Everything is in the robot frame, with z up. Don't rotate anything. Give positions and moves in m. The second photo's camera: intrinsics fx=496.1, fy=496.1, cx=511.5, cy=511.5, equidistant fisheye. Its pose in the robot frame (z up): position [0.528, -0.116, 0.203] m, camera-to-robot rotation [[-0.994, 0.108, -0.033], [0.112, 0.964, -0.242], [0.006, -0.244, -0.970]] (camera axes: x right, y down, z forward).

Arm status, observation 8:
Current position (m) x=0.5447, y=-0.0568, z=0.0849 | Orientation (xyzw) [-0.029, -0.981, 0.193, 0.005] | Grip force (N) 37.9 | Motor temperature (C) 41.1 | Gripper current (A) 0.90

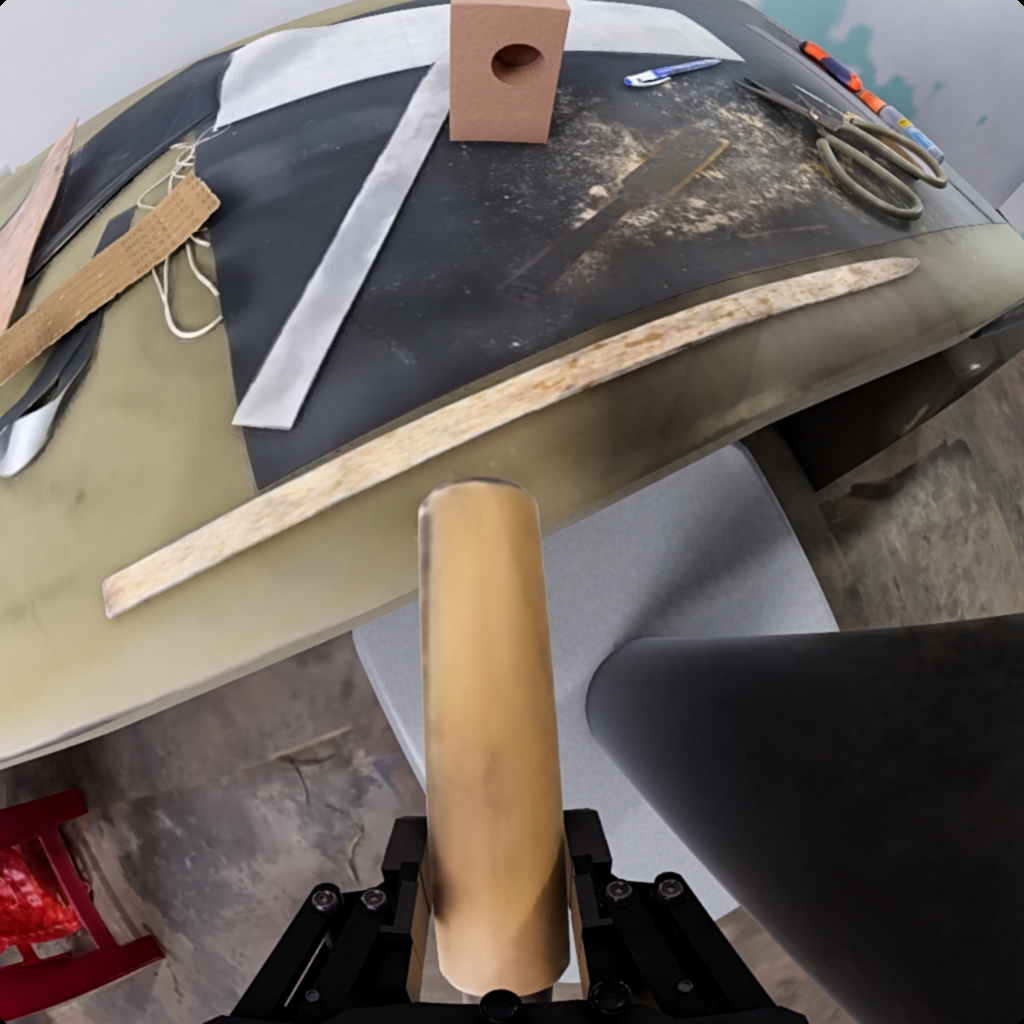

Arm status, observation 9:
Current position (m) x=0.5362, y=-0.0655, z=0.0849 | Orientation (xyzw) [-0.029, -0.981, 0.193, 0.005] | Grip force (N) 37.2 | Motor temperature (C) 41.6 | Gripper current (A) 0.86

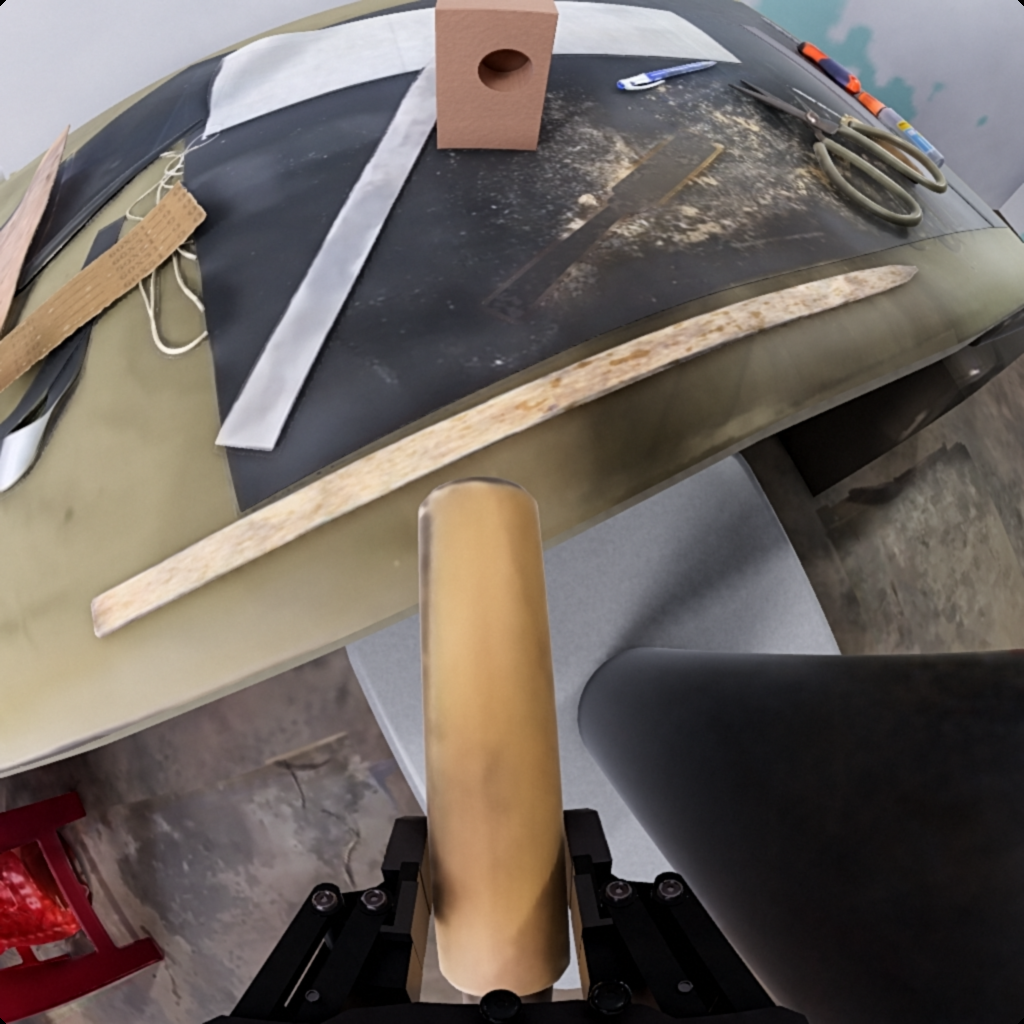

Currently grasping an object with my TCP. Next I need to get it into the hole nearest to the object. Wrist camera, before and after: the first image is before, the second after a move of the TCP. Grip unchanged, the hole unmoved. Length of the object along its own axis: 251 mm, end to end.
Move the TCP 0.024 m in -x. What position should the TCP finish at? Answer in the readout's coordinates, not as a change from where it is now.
x=0.5122, y=-0.0655, z=0.0849
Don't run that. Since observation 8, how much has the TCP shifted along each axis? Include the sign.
x=-0.0085, y=-0.0087, z=0.0000
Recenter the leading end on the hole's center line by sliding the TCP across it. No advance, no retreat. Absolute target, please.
x=0.5200, y=-0.0643, z=0.0740
